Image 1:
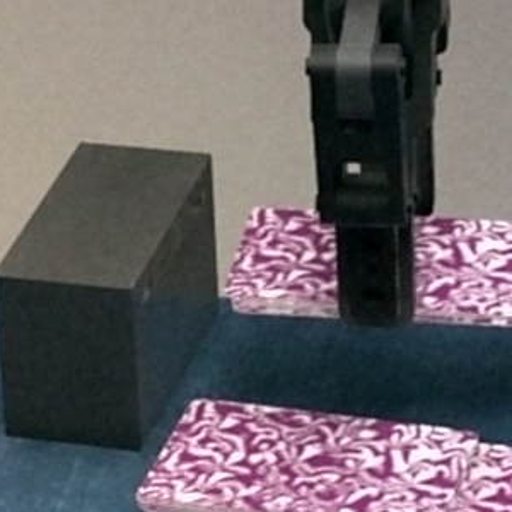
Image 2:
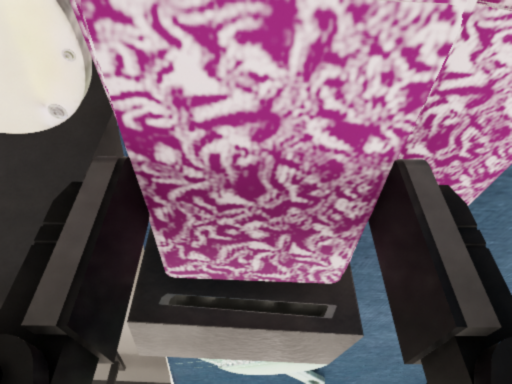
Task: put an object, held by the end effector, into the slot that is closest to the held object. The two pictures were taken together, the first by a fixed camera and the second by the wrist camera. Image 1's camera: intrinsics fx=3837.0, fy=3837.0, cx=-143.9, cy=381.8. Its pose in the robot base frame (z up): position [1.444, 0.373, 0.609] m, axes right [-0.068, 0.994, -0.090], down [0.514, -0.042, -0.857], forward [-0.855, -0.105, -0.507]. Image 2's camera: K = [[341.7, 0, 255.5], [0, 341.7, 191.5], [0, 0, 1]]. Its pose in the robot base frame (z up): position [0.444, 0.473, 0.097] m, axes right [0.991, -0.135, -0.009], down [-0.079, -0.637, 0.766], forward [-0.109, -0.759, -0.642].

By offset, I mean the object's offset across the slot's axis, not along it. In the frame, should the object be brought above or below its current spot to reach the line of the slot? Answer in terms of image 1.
Above

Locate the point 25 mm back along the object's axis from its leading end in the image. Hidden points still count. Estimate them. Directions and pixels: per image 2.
(259, 235)

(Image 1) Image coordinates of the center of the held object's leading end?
(234, 256)

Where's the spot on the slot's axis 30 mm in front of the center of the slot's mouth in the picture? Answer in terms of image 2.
(265, 269)

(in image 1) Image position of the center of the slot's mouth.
(174, 244)

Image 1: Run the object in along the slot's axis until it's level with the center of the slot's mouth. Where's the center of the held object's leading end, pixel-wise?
(175, 250)

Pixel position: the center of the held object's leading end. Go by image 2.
(257, 277)

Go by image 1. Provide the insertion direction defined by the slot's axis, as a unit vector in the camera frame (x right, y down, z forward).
[-0.93, -0.11, 0.35]

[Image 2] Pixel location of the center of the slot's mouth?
(251, 306)

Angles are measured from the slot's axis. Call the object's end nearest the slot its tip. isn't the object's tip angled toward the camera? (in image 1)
yes

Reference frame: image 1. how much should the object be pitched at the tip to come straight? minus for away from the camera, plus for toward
-8°

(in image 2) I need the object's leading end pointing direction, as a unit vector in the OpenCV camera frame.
[-0.01, 0.67, 0.75]

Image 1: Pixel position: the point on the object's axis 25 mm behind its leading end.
(318, 261)

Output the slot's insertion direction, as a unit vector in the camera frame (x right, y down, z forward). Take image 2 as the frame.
[-0.15, 0.63, 0.76]

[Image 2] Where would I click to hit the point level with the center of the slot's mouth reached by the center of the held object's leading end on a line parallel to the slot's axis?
(250, 299)

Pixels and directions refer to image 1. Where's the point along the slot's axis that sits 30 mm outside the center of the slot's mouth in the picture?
(270, 253)

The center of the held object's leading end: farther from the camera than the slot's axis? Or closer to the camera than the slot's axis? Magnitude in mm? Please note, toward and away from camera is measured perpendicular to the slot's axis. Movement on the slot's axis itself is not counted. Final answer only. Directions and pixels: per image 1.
1.7 mm farther

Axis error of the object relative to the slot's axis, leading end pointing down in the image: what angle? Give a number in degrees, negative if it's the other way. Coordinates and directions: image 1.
+3

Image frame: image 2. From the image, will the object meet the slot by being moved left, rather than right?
No

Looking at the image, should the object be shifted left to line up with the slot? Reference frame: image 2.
No
